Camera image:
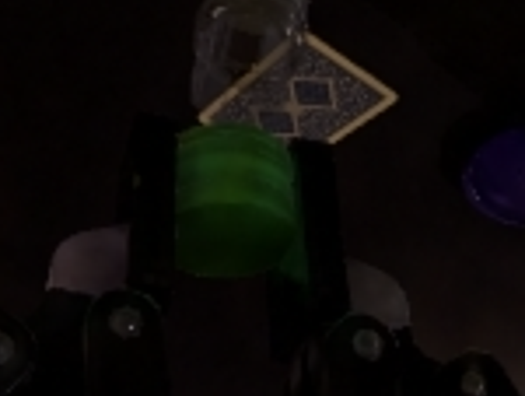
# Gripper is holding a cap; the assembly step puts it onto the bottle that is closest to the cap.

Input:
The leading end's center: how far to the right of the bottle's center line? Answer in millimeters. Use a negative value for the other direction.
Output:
0.2
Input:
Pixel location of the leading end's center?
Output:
(223, 165)
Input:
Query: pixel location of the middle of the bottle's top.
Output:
(237, 97)
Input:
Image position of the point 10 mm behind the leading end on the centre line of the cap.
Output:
(225, 209)
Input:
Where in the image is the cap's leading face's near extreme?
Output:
(233, 121)
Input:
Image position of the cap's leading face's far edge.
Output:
(215, 204)
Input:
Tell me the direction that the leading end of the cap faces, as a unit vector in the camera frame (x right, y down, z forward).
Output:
[0.00, -0.80, 0.60]
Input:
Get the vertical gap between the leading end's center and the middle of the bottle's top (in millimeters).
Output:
17.4 mm
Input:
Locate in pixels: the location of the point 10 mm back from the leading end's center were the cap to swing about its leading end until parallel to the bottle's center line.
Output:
(214, 209)
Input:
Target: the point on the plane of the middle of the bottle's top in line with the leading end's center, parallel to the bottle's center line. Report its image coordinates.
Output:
(238, 98)
